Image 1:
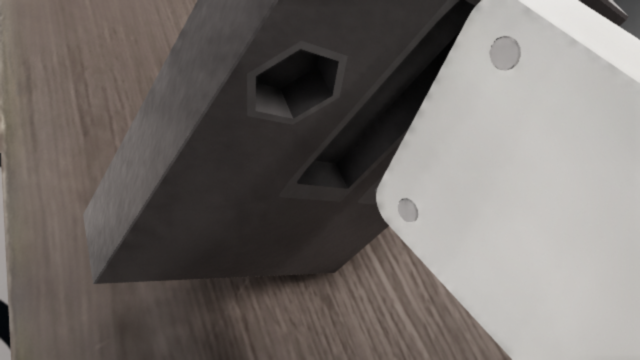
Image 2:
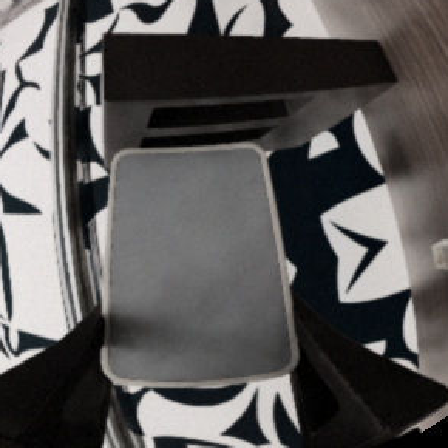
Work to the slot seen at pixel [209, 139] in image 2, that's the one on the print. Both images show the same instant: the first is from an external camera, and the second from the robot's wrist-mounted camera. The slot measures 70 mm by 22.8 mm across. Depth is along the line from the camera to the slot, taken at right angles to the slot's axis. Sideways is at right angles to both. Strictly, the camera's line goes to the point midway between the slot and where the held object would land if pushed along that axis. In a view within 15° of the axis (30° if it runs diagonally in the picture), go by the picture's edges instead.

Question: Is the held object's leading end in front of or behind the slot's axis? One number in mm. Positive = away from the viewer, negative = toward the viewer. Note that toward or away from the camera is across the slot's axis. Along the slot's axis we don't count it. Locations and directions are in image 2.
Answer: -5.9
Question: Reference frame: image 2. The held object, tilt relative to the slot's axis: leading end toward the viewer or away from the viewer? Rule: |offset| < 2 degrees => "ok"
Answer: away
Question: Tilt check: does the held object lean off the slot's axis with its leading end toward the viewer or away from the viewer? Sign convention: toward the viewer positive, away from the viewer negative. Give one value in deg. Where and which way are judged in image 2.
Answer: -15
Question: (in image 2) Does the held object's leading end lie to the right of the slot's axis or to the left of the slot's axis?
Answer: left
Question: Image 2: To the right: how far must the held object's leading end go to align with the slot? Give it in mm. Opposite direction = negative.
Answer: 11.2
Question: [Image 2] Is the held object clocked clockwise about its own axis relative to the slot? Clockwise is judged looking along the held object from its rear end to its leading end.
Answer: no
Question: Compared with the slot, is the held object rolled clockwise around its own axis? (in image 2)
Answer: no
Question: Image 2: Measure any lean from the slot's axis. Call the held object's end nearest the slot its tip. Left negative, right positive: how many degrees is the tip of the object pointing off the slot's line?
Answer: 6°
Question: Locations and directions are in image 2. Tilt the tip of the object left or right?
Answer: Left
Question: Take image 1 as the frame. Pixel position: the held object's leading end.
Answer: (442,103)
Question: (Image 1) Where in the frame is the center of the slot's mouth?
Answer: (393,111)
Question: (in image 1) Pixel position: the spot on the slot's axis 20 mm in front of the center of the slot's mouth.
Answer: (425,167)
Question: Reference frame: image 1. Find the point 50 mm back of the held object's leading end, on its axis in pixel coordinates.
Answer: (604,243)
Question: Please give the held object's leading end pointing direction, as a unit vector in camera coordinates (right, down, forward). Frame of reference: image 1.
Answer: [-0.60, -0.67, 0.44]
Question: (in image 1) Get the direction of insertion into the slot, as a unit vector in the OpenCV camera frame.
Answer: [-0.35, -0.79, 0.50]
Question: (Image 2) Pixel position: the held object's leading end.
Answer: (189,156)
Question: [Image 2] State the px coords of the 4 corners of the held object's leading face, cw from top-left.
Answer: (120,147), (256,141), (250,161), (129,167)
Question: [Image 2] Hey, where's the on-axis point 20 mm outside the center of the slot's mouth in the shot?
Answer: (216,177)
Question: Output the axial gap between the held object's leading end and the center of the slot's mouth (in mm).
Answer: 8.3 mm
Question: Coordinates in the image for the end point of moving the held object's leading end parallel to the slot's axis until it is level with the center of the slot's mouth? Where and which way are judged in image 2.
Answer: (186,140)
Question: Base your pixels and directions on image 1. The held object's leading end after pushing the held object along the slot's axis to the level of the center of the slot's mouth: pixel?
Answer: (427,80)
